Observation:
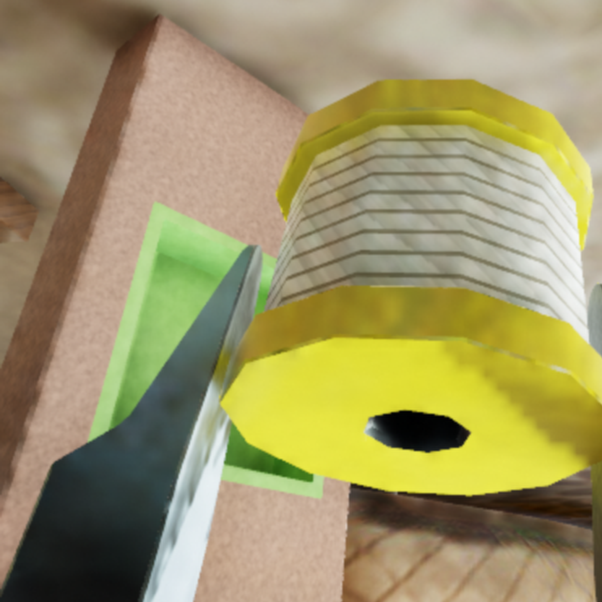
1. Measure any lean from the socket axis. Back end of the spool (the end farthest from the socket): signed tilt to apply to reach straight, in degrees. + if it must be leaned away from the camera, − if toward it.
-6°
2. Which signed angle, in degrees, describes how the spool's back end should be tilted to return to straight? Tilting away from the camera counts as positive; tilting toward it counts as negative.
-6°
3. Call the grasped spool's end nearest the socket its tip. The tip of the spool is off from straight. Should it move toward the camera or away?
away
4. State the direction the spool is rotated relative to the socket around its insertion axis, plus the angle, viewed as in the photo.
clockwise, 8°
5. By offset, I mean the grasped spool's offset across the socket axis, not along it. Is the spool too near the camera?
Yes
